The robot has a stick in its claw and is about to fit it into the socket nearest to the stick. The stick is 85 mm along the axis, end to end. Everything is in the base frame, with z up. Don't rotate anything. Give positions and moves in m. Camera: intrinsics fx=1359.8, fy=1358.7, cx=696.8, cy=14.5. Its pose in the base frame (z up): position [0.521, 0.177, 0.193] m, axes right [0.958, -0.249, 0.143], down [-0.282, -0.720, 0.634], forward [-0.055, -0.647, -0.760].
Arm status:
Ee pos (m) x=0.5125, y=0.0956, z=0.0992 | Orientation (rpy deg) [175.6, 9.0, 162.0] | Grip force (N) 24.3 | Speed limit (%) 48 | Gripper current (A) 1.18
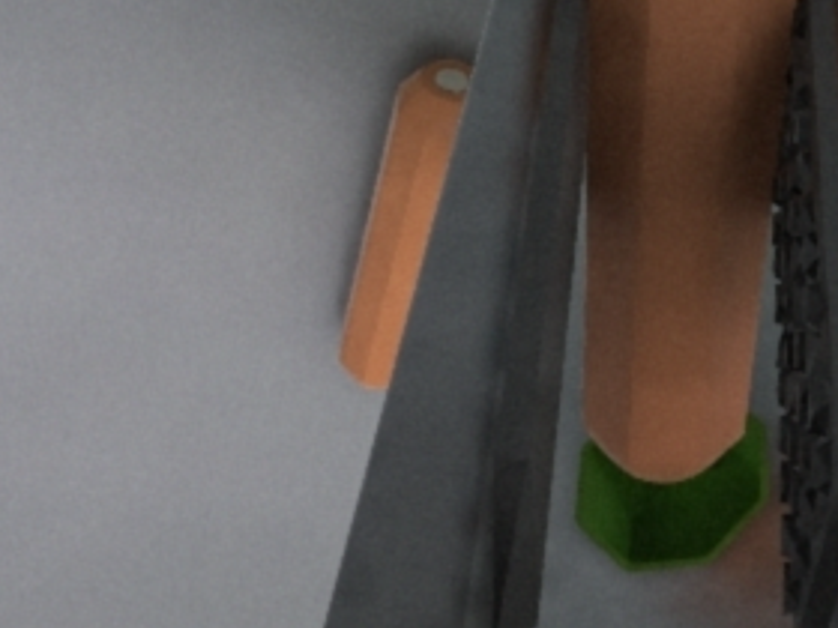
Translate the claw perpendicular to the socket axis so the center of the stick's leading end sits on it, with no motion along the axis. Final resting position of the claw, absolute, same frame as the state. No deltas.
x=0.5123, y=0.0956, z=0.1007

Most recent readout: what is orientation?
[175.6, 9.0, 162.0]
